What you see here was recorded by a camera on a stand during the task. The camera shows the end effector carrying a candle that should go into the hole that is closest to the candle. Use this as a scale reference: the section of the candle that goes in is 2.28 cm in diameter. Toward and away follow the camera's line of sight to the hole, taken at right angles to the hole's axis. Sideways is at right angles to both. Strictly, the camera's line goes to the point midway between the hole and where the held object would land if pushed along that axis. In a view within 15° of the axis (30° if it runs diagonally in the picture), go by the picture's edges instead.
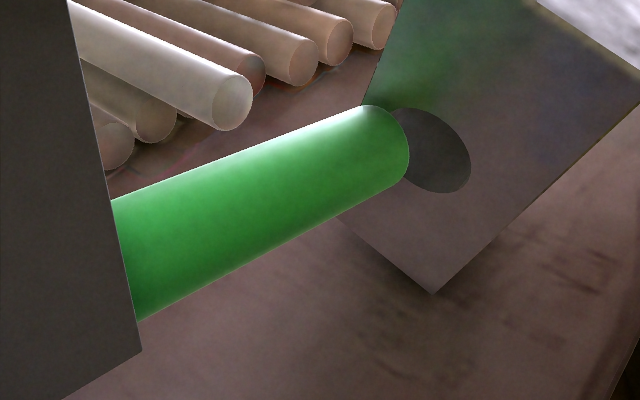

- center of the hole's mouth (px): (423, 152)
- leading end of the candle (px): (376, 145)
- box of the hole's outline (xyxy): [380, 108, 470, 193]
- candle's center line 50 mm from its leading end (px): (224, 215)
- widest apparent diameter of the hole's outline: 105 px
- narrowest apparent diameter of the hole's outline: 68 px
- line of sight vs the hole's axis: 50°
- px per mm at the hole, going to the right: 3.9
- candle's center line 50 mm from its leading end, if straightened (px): (250, 273)
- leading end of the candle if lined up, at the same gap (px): (416, 159)
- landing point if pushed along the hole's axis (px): (383, 138)
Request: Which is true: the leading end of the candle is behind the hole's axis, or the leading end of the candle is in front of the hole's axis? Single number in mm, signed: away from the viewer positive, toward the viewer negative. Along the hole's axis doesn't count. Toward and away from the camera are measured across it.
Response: 7.2
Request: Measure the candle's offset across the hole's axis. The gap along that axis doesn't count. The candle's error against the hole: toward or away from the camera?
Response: Away
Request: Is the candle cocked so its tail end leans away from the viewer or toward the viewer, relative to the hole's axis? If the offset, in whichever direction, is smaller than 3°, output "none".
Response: toward
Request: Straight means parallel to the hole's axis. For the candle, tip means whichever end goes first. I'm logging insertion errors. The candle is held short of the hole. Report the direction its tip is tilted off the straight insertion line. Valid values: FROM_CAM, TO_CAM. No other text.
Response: FROM_CAM
